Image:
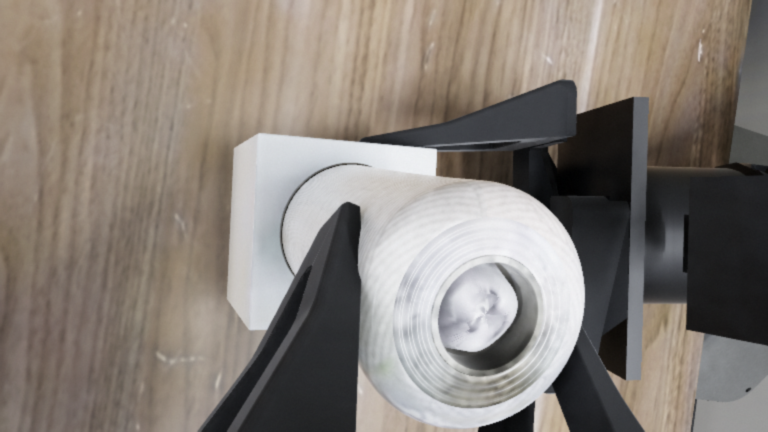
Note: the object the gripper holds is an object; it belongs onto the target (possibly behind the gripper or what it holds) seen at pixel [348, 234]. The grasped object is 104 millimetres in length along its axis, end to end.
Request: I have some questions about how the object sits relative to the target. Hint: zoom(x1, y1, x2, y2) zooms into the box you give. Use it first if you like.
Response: zoom(210, 0, 640, 430)
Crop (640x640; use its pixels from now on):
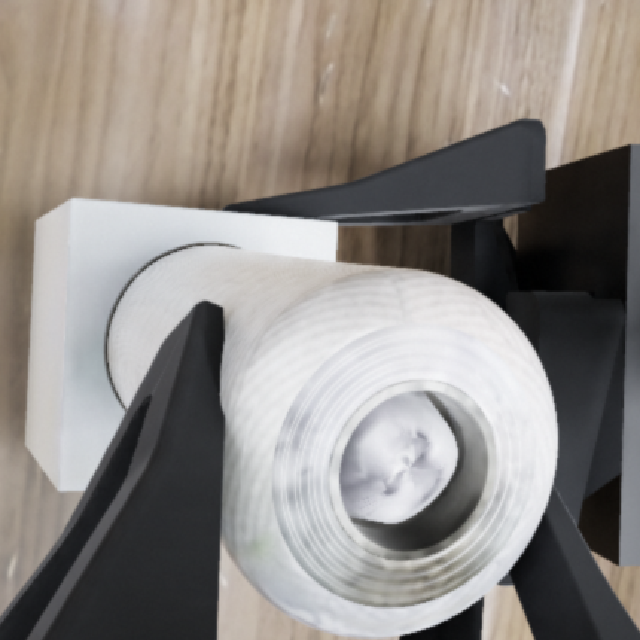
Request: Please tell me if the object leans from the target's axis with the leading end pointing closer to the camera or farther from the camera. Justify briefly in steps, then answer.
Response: Leading end at (207, 346)
50 mm back along its center line: (276, 387)
If it were straight, that would be at (291, 361)
The difference has a component of 8.7 px closer to the camera
At about 5.15 px/mm, that's 8.7 / 5.15 = 1.7 mm
Its back end leans asin(1.7 / 50) = 2° that way, so its leading end points farther from the camera
Final answer: Farther
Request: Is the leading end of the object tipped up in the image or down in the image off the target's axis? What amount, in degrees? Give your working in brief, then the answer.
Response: Leading end at (207, 346)
50 mm back along its center line: (276, 387)
If it were straight, that would be at (291, 361)
The difference has a component of 28.4 px down in the image
At about 5.59 px/mm, that's 28.4 / 5.59 = 5.1 mm
Its back end leans asin(5.1 / 50) = 6° that way, so its leading end points up in the image
Final answer: Up, 6°
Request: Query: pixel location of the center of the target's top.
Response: (205, 349)
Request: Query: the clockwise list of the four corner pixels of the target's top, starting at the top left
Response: (70, 196), (339, 220), (326, 486), (56, 493)
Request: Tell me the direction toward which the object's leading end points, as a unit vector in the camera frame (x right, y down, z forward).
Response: [-0.30, -0.12, 0.95]
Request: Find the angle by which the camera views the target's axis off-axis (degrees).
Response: 18°
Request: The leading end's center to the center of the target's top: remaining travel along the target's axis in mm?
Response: 3.3 mm
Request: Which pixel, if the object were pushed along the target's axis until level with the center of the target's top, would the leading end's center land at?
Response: (203, 345)
